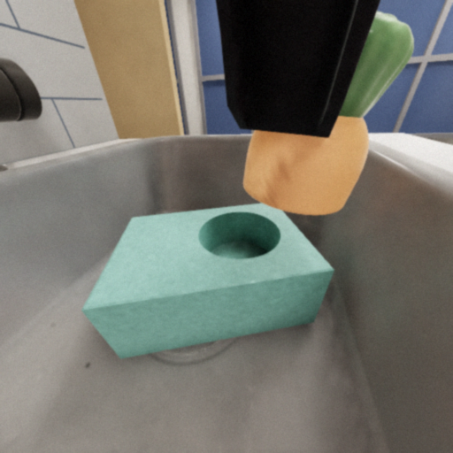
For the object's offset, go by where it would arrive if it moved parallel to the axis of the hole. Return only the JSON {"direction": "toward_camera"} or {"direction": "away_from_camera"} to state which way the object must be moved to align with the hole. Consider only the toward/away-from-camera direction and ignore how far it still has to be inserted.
{"direction": "away_from_camera"}

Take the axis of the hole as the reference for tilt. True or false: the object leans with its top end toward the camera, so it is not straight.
True

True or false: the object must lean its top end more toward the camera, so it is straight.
False

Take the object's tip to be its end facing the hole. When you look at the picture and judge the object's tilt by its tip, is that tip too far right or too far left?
The tip is too far left.

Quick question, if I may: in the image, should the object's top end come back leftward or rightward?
It should come back 8° leftward.

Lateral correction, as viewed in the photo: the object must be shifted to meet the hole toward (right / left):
Left

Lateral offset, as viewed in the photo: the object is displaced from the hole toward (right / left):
Right
